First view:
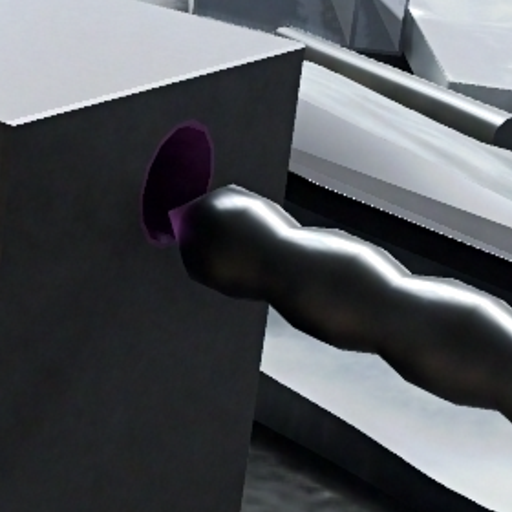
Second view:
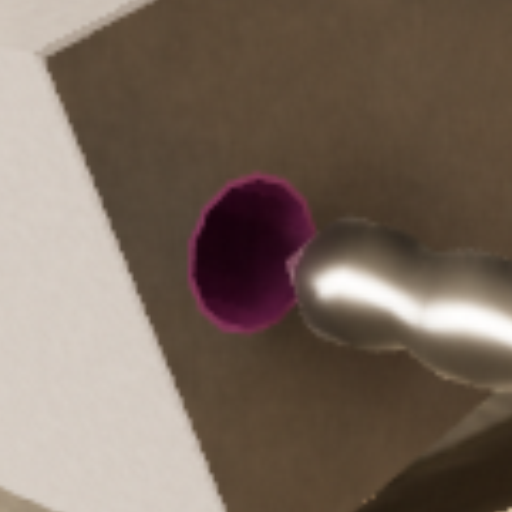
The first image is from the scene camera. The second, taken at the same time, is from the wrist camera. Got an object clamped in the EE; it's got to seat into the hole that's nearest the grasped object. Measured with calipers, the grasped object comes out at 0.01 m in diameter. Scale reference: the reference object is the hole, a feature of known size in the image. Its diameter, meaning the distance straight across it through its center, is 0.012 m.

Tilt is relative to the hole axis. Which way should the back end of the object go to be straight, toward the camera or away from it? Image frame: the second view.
Toward the camera, by 5.8°.

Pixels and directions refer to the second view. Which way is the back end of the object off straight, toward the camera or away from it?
Away from the camera, by 5.8°.

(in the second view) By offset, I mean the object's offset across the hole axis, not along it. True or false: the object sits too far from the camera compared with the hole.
True
